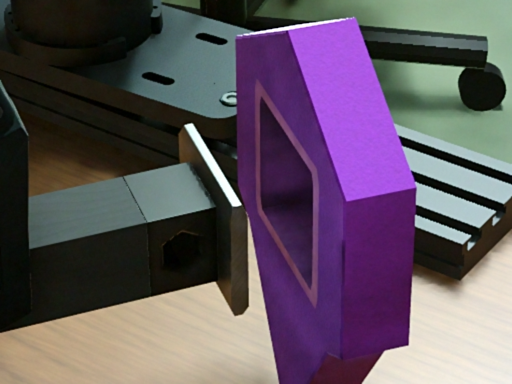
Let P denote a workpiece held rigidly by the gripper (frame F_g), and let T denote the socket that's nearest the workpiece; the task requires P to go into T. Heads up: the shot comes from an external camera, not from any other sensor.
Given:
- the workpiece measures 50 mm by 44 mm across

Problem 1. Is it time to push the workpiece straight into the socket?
Not yet. Twist the workpiece 2.1 degrees counterclockwise, as seen from its back end. Move the workpiece 4.0 mm toward the top of the picture. Then push it straight in.
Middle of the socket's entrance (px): [285, 192]
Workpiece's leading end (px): [222, 217]
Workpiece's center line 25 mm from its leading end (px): [147, 234]
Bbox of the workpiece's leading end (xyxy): [195, 120, 249, 316]
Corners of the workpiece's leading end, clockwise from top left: [195, 120], [248, 206], [249, 316], [199, 226]
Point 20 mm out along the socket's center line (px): [226, 203]
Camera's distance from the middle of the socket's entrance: 59.8 cm
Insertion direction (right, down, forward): [0.95, -0.19, 0.26]
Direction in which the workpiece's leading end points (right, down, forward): [0.94, -0.21, 0.27]

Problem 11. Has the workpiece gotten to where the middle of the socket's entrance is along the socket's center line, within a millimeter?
No
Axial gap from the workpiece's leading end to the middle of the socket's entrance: 22.5 mm
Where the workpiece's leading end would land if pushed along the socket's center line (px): [288, 204]
